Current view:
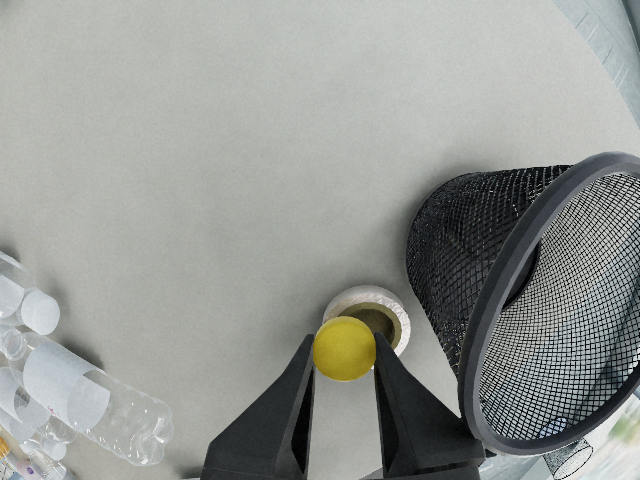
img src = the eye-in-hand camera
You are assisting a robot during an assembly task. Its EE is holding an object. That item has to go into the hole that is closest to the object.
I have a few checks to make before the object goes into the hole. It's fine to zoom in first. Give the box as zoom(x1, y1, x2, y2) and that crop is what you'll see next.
zoom(230, 240, 430, 440)
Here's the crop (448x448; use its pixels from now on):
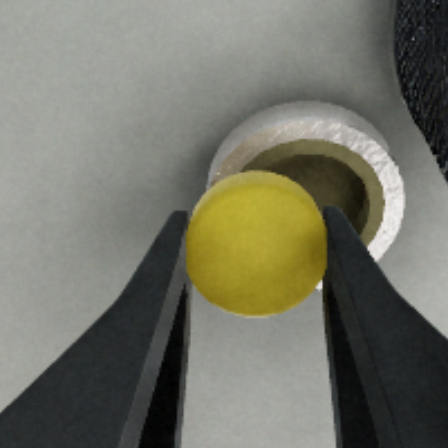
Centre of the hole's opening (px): [305, 211]
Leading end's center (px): [256, 236]
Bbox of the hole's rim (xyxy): [241, 153, 370, 264]
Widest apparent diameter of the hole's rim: 129 px
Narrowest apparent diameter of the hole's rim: 110 px
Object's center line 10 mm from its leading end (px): [256, 250]
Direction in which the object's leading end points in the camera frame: [0.07, 0.06, 1.00]
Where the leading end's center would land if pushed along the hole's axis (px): [256, 205]
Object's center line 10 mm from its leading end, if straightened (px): [256, 261]

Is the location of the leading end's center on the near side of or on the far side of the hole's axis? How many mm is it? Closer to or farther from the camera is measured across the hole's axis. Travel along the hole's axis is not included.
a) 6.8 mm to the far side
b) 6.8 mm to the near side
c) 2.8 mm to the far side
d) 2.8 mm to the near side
d

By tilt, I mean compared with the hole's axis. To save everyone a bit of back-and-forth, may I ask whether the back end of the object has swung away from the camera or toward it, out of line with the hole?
Toward

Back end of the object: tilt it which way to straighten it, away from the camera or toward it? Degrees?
Away from the camera, 14.8°
